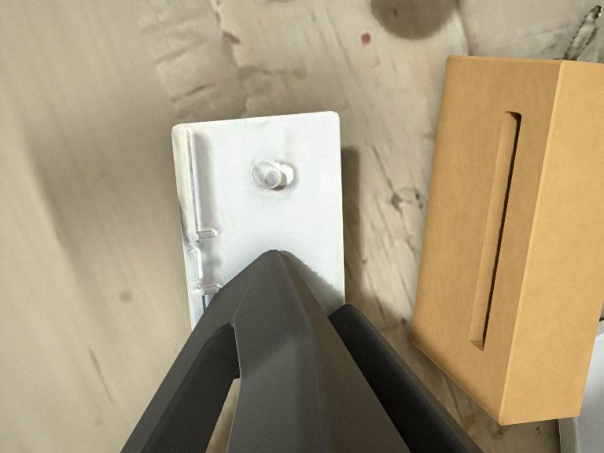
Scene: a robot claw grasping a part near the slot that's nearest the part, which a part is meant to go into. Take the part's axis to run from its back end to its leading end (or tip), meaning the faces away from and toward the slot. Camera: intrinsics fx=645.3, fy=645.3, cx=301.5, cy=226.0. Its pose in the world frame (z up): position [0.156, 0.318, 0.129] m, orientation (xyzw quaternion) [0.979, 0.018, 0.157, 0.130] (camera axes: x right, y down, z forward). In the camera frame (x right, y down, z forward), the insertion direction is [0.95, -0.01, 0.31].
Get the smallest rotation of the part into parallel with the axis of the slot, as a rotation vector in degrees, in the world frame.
[0, -3, -7]
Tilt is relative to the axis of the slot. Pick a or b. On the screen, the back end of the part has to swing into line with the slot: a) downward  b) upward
b
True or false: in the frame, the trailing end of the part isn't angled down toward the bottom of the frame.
False
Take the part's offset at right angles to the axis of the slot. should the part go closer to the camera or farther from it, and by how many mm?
farther from the camera, 4.3 mm
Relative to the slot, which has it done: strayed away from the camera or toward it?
toward
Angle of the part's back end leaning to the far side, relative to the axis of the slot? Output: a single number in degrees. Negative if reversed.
-1
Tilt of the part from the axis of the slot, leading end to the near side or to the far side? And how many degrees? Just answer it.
Far side, 1°
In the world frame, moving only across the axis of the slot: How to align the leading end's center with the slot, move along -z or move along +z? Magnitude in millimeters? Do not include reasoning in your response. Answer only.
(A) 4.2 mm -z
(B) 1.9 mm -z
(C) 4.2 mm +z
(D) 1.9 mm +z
A
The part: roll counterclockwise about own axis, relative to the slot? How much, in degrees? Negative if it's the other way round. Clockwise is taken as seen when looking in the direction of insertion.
1
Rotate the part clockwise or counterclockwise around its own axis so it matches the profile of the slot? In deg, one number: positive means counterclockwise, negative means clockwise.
-1
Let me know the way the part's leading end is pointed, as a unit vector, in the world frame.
[0.99, 0.13, -0.06]
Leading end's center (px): (341, 239)
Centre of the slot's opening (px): (493, 234)
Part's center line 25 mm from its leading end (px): (197, 262)
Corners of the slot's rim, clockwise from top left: (504, 110), (522, 113), (483, 352), (468, 340)
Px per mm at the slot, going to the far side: 3.1
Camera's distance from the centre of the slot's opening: 13.0 cm
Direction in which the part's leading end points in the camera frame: [0.93, -0.14, 0.33]
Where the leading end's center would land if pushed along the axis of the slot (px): (507, 236)
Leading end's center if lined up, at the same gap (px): (332, 236)
